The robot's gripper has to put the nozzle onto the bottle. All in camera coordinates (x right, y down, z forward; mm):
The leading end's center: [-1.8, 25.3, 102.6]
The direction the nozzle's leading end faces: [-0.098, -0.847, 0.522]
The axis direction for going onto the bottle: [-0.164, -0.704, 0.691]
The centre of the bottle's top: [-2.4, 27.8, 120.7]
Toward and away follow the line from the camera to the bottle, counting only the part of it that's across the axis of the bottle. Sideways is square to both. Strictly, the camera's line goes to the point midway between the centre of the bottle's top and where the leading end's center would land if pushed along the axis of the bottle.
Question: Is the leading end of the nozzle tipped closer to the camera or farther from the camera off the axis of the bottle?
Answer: closer
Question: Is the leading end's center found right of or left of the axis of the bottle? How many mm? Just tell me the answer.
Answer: 0.1 mm left
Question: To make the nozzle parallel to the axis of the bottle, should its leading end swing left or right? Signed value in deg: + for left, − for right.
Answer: 5
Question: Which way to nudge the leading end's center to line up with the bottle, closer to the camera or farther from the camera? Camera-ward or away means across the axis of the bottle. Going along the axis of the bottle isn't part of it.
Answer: farther
